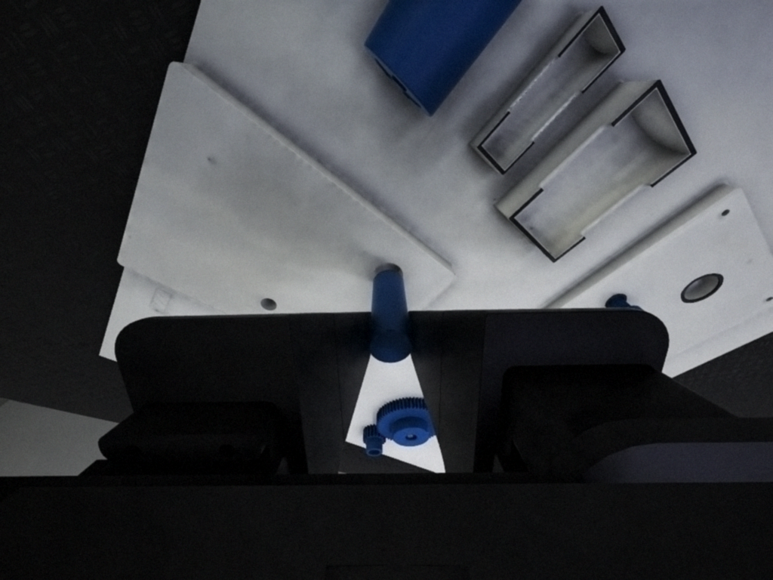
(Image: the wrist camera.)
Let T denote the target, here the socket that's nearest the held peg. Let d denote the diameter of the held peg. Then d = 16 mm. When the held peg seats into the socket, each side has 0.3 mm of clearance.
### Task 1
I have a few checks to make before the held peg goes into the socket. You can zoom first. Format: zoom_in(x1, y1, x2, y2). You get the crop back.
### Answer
zoom_in(300, 220, 460, 380)
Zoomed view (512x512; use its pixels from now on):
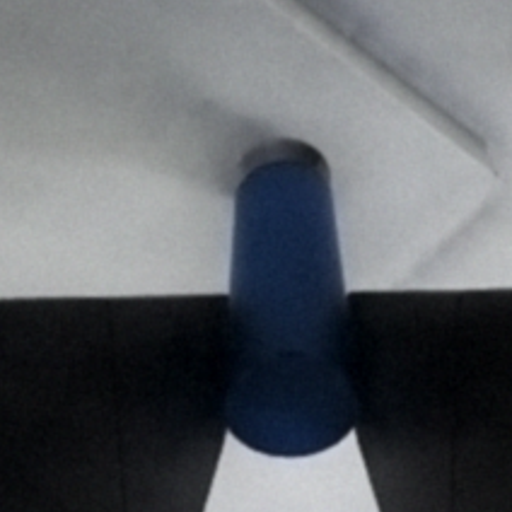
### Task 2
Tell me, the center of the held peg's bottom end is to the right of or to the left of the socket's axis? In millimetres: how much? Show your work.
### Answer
Leading end at [284, 203], socket at [282, 181]
Gap along the axis ≈ 10.5 mm
Pushed straight in, it lands at [282, 170]
Its miss has a component of 0.8 px to the right
Scale that way ≈ 5.78 px/mm
Offset = 0.8 / 5.78 = 0.1 mm
Answer: right, 0.1 mm
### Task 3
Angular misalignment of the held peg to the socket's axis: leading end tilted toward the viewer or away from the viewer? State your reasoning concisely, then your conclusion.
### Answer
If it were straight, the held peg would be seen about 34° from end-on
It's seen about 29° from end-on
Its rear end leans 34 - 29 = 5° toward the viewer, so its leading end points away from the viewer
Answer: away
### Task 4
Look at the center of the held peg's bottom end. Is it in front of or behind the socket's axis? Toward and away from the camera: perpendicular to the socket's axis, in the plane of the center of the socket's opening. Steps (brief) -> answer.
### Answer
Leading end at [284, 203], socket at [282, 181]
Gap along the axis ≈ 10.5 mm
Pushed straight in, it lands at [282, 170]
Its miss has a component of 11.3 px toward the viewer
Scale that way ≈ 4.91 px/mm
Offset = 11.3 / 4.91 = 2.3 mm
Answer: in front
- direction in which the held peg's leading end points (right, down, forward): [-0.01, -0.50, 0.87]
